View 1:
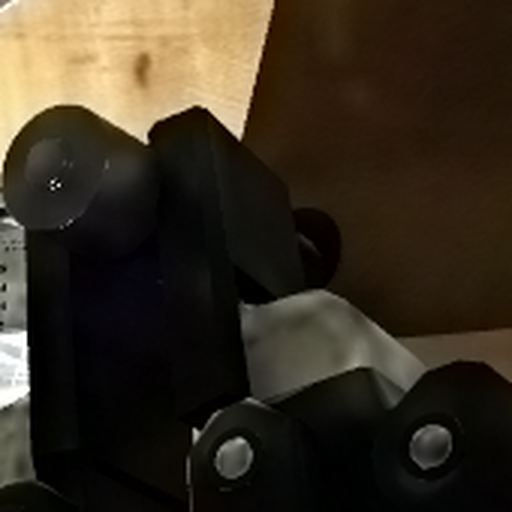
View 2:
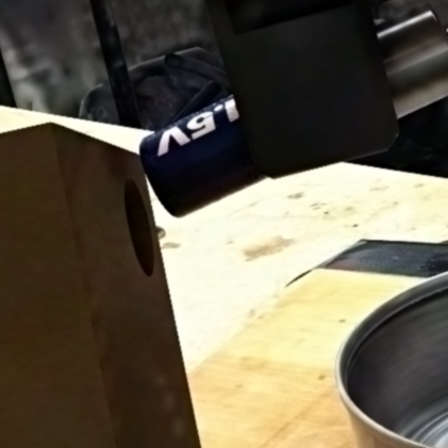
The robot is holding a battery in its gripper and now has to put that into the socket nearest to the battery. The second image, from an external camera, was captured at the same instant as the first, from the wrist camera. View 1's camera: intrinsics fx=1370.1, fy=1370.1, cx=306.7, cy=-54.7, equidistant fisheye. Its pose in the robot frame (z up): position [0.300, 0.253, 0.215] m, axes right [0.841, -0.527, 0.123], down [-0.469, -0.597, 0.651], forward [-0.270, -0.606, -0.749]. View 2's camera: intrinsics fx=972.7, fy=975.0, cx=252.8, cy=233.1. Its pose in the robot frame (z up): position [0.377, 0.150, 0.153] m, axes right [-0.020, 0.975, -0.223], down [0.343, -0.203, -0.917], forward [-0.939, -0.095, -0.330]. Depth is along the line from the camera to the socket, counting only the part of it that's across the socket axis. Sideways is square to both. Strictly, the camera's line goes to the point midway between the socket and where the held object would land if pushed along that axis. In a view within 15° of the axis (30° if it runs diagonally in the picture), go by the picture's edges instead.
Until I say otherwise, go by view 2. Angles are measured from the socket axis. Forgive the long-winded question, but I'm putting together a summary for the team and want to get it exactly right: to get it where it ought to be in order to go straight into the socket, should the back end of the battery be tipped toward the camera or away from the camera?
Away

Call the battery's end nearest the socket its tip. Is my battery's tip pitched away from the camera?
Yes.

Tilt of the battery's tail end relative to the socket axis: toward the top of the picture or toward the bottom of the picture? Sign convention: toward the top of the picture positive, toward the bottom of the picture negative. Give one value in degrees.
12

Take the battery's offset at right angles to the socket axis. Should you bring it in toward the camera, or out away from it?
Out away from it

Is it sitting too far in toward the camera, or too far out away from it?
Too far in toward the camera
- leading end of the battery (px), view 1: (279, 284)
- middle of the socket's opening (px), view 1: (289, 260)
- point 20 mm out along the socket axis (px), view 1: (205, 190)
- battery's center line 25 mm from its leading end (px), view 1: (176, 231)
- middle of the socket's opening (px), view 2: (139, 226)
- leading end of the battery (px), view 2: (159, 179)
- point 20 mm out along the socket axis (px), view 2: (259, 201)
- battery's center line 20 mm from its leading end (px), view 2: (272, 126)
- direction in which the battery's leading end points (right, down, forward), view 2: [-0.89, 0.40, 0.20]
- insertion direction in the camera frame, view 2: [-0.97, 0.20, 0.10]
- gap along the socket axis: 5.3 mm
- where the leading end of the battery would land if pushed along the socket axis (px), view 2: (127, 186)
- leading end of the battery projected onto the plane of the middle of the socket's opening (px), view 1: (301, 301)

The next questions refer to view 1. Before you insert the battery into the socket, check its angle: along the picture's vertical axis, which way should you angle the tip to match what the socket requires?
Down
